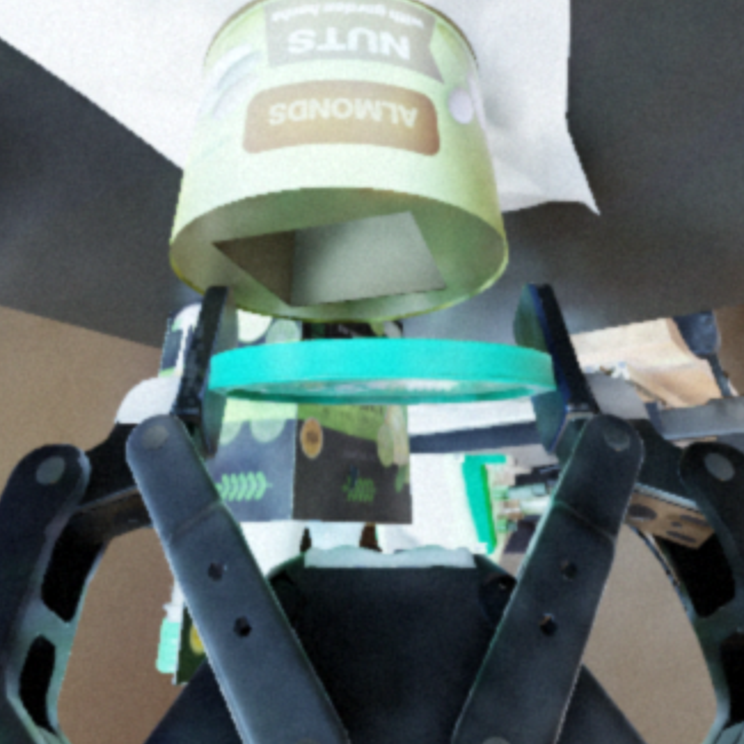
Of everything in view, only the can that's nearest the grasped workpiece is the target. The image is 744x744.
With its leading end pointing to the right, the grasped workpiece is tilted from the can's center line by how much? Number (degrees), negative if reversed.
+1
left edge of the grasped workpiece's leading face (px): [213, 365]
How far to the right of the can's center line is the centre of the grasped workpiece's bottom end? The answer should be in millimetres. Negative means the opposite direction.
+10
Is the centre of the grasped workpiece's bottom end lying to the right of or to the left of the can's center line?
right
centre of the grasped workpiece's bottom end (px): [379, 365]
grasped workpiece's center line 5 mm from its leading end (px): [379, 385]
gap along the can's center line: 19 mm
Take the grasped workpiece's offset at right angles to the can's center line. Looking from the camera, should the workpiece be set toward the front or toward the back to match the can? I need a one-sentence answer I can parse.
It should be set toward the front.
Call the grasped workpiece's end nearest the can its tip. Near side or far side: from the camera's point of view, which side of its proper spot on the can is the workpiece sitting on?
Far side
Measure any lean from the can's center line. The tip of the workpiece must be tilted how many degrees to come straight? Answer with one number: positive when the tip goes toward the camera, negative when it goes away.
-7°
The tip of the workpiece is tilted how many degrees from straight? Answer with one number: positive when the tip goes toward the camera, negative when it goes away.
+7°
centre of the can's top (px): [340, 268]
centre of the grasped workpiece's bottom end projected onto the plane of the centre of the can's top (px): [377, 295]
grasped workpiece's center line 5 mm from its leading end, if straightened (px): [379, 385]
